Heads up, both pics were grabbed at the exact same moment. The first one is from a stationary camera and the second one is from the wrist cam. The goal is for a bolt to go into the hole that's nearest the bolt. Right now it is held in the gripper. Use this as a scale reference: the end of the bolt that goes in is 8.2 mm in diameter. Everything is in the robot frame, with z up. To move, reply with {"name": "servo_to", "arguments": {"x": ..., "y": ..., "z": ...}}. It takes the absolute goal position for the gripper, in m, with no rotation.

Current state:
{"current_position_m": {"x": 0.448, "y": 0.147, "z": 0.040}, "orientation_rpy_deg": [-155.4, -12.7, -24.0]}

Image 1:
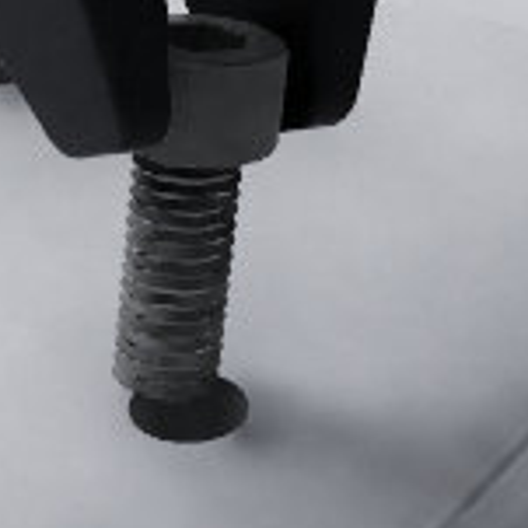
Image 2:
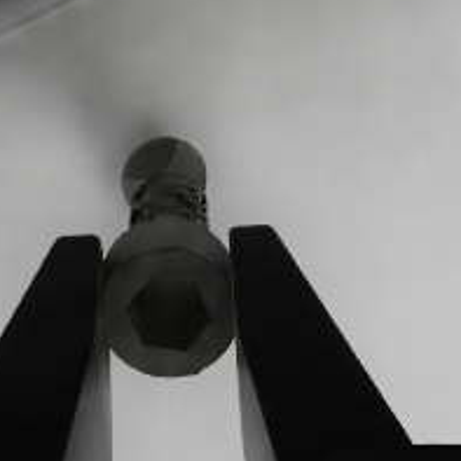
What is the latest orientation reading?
[-155.4, -12.7, -24.0]
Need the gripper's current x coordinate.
0.448 m
